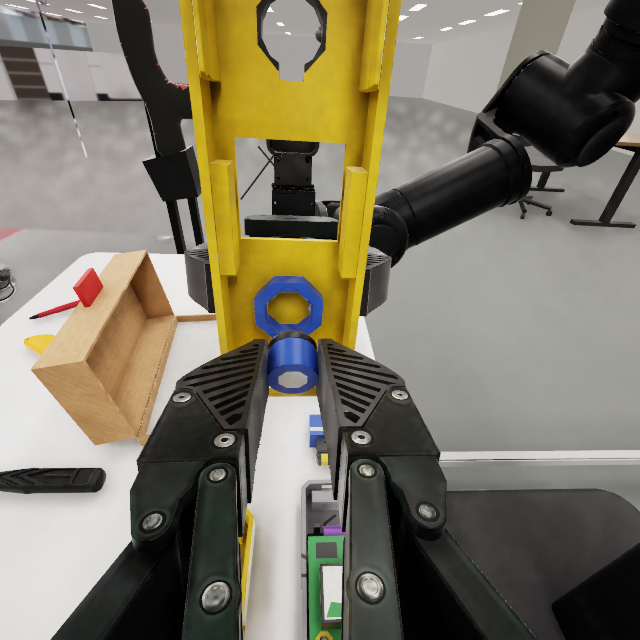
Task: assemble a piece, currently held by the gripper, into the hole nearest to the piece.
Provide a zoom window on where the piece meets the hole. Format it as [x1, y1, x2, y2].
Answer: [200, 250, 360, 410]
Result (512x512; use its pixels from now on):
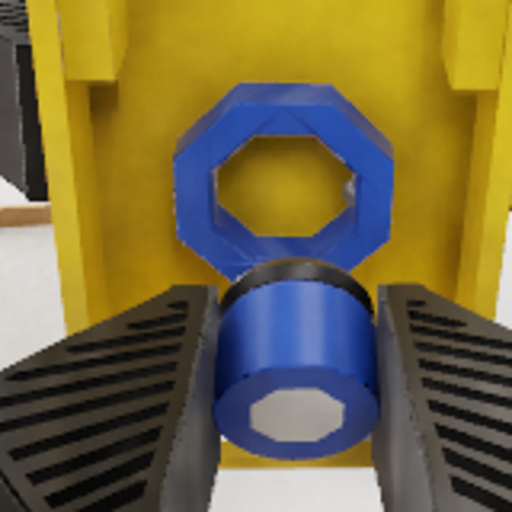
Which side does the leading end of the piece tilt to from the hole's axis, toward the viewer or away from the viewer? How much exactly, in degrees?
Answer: Toward, 15°
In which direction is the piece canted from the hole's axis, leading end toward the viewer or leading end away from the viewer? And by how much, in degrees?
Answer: Toward, 15°
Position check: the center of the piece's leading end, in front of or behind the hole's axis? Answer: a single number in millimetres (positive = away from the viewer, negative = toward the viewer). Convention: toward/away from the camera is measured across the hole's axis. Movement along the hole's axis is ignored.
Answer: -1
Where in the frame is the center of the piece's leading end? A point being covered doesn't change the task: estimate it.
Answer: (296,301)
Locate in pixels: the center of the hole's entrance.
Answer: (283,202)
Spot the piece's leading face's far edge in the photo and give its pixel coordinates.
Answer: (295,346)
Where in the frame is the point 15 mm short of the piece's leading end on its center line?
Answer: (297,387)
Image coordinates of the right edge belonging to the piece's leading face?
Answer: (369,301)
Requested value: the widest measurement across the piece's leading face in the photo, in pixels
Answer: 146 px
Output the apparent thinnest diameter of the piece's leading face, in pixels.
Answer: 94 px
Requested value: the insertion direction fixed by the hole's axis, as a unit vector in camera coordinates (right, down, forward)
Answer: [-0.07, -0.52, 0.85]
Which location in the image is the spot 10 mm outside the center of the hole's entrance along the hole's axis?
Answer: (283,233)
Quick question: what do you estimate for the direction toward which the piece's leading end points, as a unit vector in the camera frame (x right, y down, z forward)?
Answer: [-0.06, -0.72, 0.69]
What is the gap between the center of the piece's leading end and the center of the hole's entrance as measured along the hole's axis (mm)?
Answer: 29 mm
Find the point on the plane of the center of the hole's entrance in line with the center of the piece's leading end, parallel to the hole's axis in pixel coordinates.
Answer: (295,198)
